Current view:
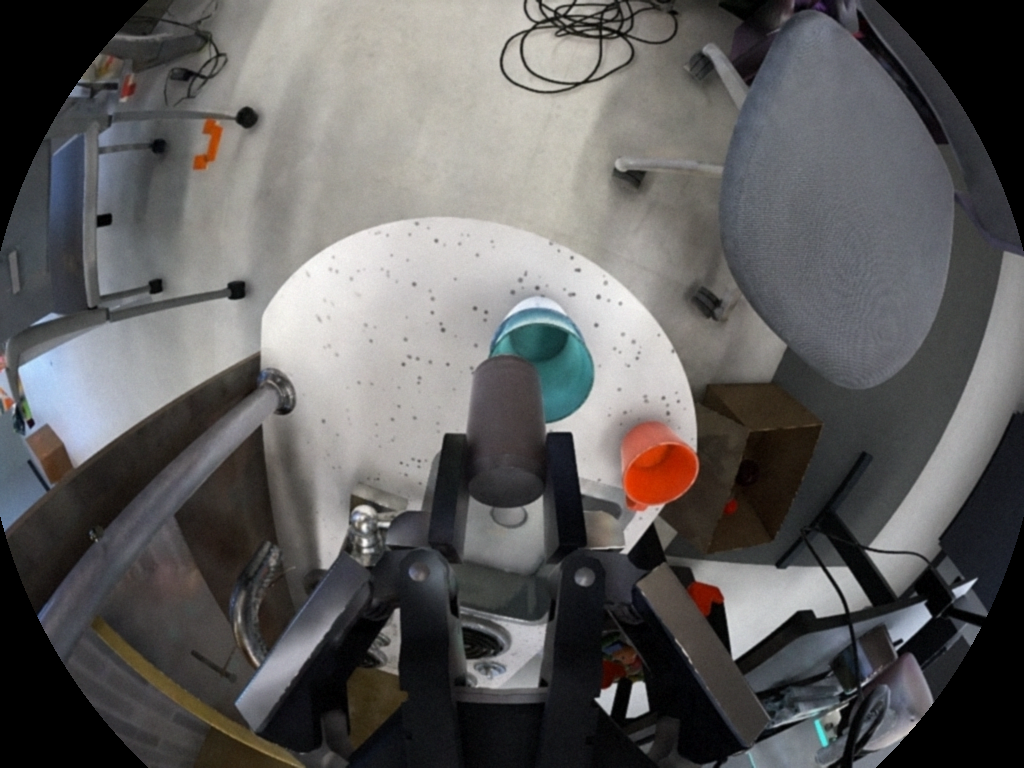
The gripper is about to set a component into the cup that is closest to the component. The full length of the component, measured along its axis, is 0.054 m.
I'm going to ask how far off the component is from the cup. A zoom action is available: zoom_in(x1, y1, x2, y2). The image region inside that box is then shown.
zoom_in(390, 250, 660, 520)
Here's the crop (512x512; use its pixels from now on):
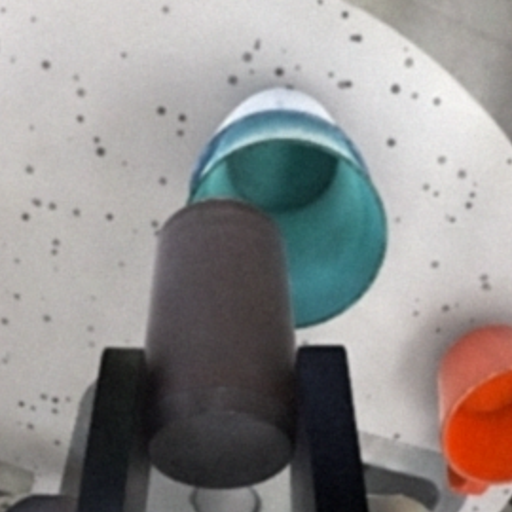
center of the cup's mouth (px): (284, 238)
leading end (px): (220, 240)
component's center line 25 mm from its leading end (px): (220, 325)
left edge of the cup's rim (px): (185, 231)
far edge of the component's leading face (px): (217, 282)
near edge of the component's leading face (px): (224, 193)
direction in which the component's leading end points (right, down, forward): [-0.01, -0.66, 0.75]
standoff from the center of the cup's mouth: 9.5 mm
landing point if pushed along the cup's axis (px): (223, 224)
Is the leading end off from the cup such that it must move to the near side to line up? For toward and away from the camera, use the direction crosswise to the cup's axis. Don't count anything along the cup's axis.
no
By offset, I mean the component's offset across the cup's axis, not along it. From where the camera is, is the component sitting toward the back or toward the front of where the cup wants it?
front
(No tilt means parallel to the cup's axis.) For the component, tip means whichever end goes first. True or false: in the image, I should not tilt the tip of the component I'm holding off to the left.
True
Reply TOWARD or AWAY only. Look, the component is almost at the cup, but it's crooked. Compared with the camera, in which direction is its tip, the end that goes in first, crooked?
TOWARD
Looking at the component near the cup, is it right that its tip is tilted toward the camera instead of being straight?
Yes
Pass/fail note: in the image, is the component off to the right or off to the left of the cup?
Off to the left
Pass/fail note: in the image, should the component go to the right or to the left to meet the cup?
To the right
